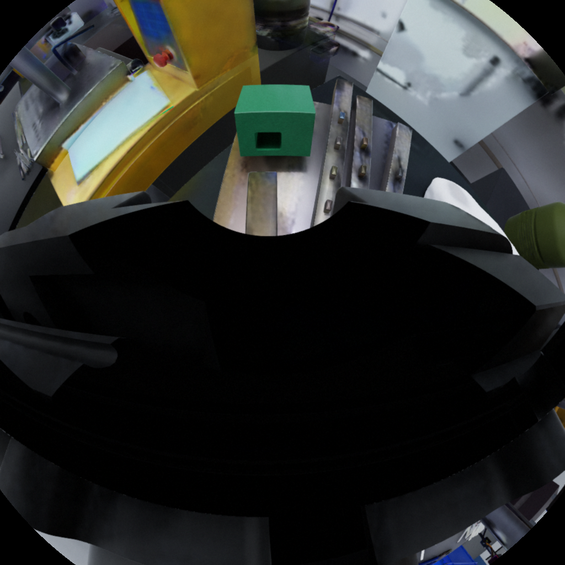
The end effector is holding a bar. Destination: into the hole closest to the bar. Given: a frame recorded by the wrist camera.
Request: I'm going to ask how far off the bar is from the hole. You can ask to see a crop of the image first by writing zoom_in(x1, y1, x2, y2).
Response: zoom_in(200, 120, 340, 260)
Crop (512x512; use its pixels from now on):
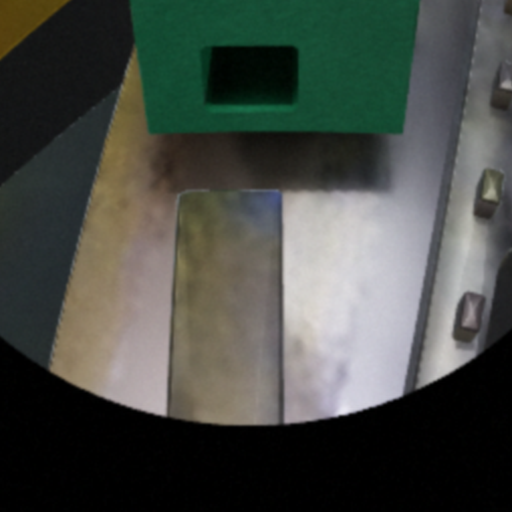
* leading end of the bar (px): (231,212)
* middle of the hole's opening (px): (250,79)
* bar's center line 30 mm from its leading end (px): (228,361)
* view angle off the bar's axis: 55°
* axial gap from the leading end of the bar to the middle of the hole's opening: 34.8 mm
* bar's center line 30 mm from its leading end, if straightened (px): (224,342)
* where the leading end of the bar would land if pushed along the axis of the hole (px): (240,99)
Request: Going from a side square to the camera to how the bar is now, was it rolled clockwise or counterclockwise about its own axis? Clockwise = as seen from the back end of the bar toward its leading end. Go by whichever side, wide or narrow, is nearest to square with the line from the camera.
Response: counterclockwise
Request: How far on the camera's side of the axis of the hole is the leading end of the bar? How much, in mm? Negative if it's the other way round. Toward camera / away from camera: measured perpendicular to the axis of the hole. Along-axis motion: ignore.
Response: -5.3
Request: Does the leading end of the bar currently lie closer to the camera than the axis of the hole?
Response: no
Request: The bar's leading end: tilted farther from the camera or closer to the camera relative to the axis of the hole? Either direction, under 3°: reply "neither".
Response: closer
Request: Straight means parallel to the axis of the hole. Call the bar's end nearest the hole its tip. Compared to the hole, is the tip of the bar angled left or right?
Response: Left.
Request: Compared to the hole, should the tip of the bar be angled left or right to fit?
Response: Right.
